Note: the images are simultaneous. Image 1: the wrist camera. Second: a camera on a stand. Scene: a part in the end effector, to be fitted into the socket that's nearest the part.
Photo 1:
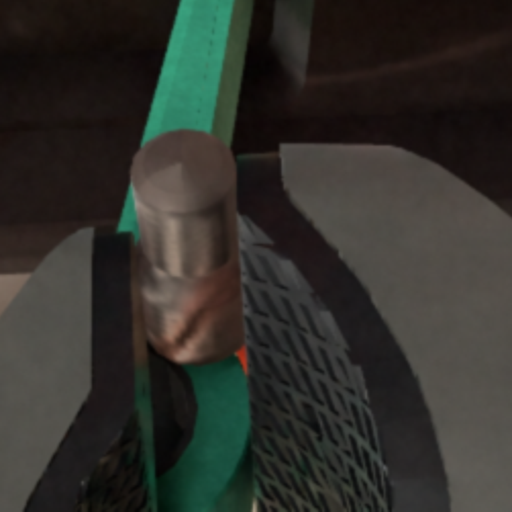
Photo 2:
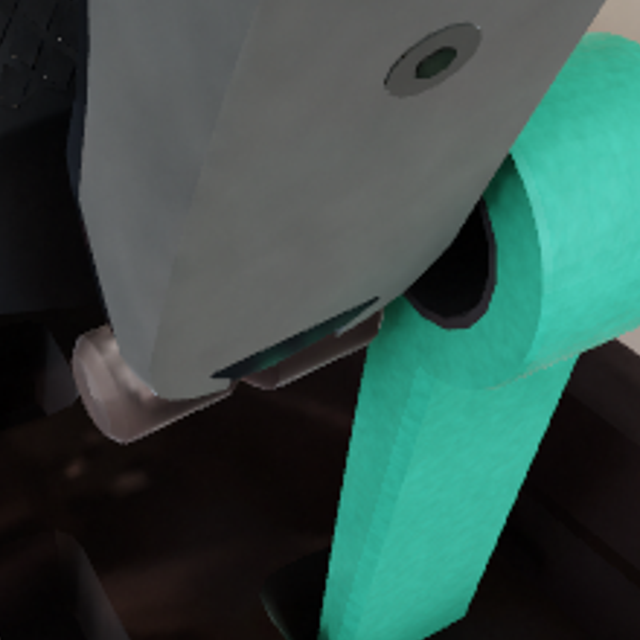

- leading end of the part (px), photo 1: [200, 322]
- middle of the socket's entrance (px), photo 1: [114, 412]
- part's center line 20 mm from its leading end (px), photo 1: [182, 164]
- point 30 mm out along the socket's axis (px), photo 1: [62, 211]
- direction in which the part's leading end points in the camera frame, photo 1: [0.00, 0.63, 0.78]
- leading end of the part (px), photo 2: [354, 278]
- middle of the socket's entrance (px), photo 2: [431, 233]
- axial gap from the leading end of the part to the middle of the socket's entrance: 0.8 mm
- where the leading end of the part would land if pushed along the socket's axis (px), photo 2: [364, 274]
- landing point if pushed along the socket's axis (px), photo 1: [200, 327]
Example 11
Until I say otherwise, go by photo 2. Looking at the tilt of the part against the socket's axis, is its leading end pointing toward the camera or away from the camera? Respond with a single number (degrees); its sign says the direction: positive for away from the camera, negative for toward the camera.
-3
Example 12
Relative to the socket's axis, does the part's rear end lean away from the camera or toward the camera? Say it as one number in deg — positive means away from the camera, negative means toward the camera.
3
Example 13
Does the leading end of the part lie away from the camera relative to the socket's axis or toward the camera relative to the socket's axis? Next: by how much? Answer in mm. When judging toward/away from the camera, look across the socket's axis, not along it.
away, 9.4 mm
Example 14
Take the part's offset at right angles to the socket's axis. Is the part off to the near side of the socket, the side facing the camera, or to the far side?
far
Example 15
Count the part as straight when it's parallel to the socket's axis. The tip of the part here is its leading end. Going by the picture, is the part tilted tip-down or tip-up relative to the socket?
tip-up
